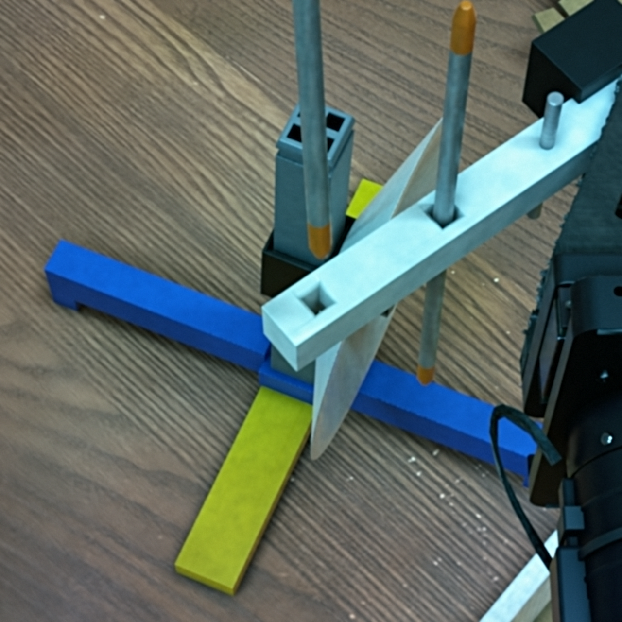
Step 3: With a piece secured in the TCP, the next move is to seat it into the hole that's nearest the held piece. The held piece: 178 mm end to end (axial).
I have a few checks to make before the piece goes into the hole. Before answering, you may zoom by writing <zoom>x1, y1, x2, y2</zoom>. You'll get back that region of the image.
<zoom>190, 130, 440, 380</zoom>
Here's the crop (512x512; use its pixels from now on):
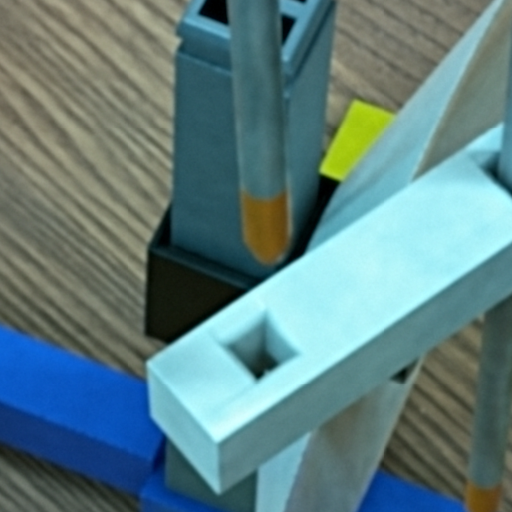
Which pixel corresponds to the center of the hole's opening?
[261, 346]
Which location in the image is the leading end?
[268, 256]
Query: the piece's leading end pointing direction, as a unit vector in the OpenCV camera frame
[0.04, 0.56, 0.83]
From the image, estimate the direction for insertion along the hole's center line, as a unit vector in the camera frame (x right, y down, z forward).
[0.00, 0.45, 0.89]
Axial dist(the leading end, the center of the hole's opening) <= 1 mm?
No
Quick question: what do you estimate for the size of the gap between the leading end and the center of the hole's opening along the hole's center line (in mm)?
28
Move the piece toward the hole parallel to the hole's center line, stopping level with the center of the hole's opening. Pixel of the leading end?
[268, 370]
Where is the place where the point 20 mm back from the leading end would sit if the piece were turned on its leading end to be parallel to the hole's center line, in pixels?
[269, 166]
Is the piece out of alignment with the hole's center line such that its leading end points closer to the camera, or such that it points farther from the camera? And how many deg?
7° closer
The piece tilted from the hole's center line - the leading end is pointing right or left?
Right
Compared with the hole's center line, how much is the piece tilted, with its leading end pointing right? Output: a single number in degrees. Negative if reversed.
2
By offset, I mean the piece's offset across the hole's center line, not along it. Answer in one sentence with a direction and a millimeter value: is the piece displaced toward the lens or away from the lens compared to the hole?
It is displaced 3 mm toward the lens.
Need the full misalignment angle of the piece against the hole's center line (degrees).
7
